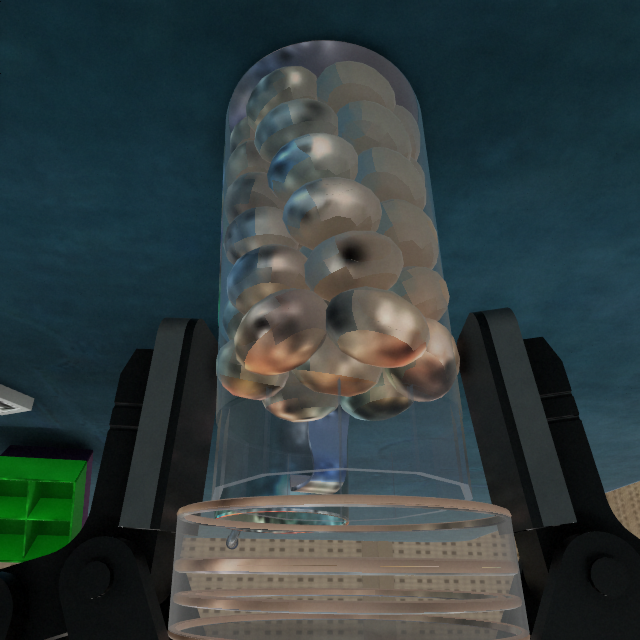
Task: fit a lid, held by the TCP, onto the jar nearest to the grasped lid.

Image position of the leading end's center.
(342, 513)

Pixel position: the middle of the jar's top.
(341, 500)

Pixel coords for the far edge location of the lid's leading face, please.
(342, 525)

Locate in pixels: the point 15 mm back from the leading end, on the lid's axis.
(343, 612)

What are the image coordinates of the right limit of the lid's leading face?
(504, 514)

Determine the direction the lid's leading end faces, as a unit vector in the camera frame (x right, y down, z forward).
[0.01, -0.91, 0.41]

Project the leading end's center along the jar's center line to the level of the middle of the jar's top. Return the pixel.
(341, 490)

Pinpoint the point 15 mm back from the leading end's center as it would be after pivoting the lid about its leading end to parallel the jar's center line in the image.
(344, 612)

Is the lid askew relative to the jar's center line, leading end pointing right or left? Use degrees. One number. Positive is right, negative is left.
1

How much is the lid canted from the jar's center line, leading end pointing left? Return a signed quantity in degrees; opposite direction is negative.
-1

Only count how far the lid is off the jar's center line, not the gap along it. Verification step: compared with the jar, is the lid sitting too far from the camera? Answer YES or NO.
NO

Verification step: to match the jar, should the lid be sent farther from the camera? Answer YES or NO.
YES

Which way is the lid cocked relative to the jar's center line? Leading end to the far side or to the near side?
near side
